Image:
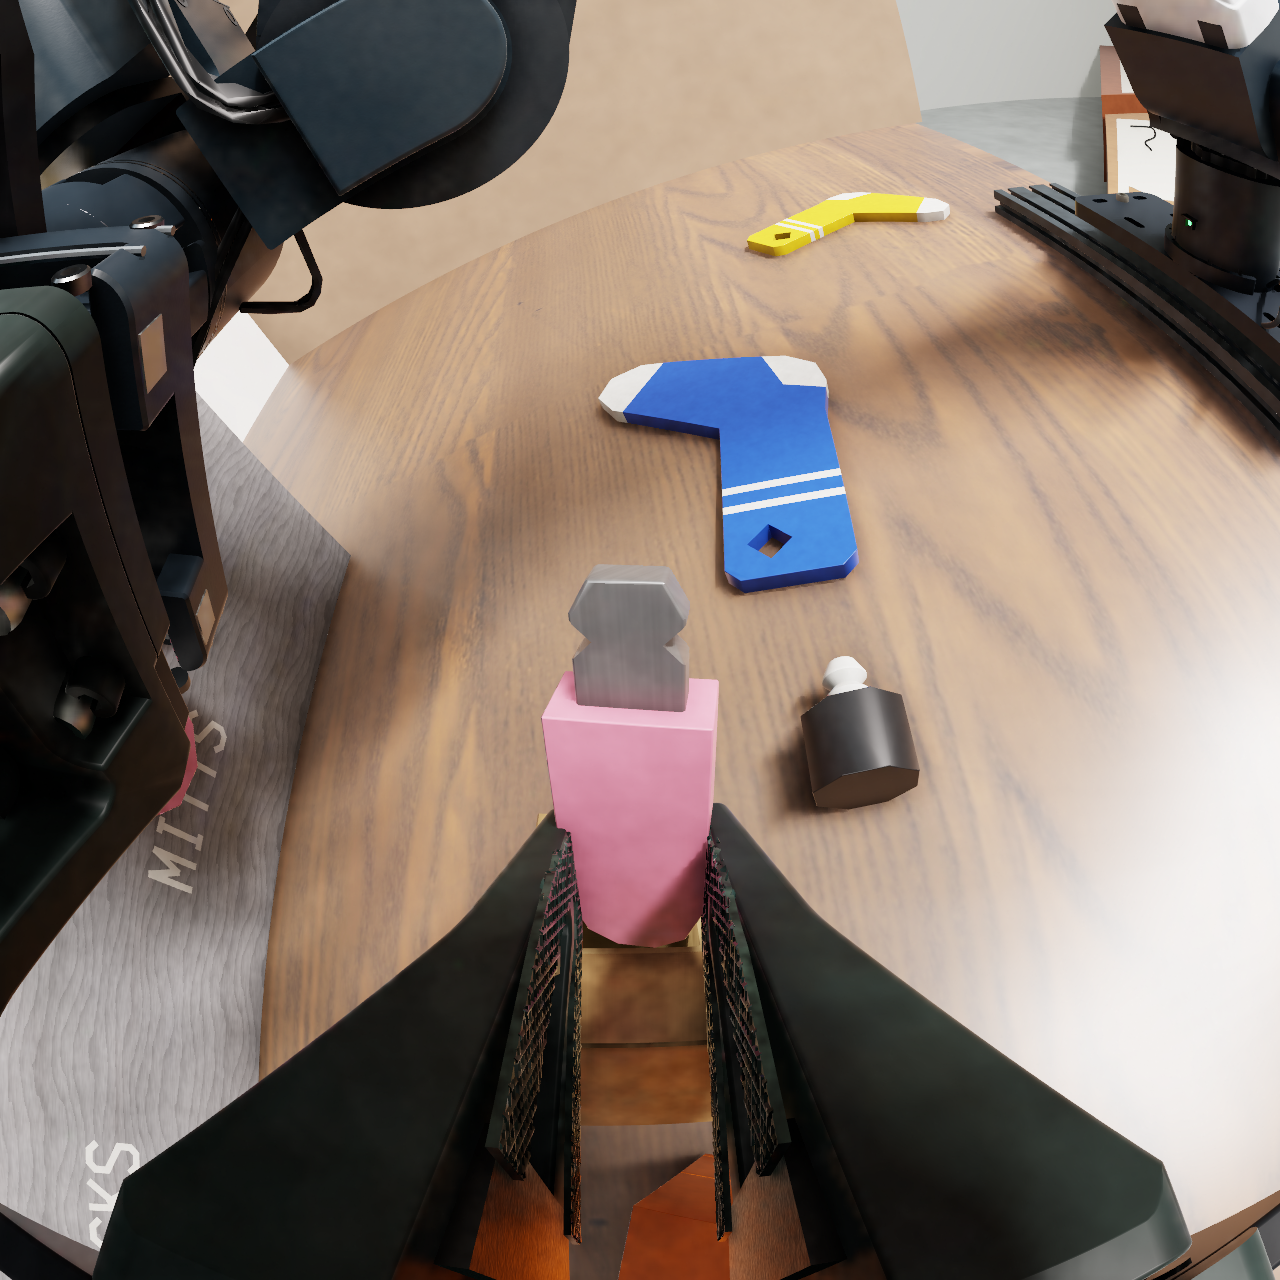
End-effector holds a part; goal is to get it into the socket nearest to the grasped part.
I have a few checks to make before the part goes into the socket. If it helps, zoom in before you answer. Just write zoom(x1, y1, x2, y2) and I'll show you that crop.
zoom(370, 480, 1050, 1160)
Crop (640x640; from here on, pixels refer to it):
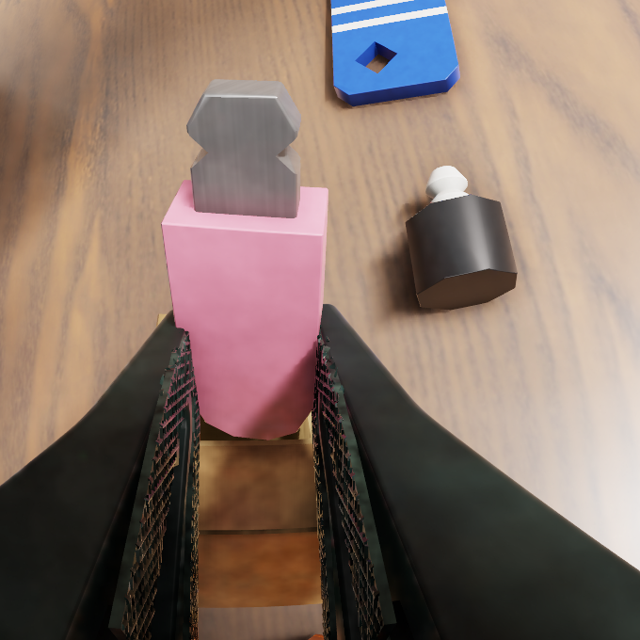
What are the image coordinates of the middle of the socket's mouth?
(251, 416)
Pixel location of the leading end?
(256, 413)
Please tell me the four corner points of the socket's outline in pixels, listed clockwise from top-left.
(196, 394), (303, 393), (311, 438), (195, 440)
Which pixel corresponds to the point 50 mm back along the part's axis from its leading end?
(245, 155)
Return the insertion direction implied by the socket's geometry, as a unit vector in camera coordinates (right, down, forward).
[-0.03, 0.93, 0.37]
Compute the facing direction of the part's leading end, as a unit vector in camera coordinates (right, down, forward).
[0.03, 0.89, 0.46]
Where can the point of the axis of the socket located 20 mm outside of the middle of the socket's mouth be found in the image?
(254, 338)
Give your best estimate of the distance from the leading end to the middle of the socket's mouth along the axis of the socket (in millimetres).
8.5 mm
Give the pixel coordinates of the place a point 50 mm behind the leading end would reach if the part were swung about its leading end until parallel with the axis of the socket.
(267, 140)
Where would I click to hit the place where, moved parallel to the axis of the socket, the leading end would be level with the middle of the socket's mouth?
(254, 444)
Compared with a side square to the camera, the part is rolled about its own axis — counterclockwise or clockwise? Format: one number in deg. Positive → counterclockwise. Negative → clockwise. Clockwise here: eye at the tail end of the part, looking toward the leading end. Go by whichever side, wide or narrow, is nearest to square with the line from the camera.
-11
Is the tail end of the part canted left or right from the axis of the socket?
Left
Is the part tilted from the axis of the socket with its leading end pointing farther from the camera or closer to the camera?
Farther
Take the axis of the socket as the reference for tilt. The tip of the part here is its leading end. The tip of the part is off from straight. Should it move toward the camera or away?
toward
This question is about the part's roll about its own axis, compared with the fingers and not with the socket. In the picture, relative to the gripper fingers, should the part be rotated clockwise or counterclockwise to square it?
It should be rotated counterclockwise.
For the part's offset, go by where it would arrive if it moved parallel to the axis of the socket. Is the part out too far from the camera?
No
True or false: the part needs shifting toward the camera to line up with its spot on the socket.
False
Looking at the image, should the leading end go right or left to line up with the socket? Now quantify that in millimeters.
Left, 0.7 mm
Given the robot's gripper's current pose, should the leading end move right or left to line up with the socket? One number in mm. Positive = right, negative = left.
-0.7
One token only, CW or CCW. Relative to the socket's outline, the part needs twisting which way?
CCW
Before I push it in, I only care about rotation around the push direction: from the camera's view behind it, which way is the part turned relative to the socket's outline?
Clockwise
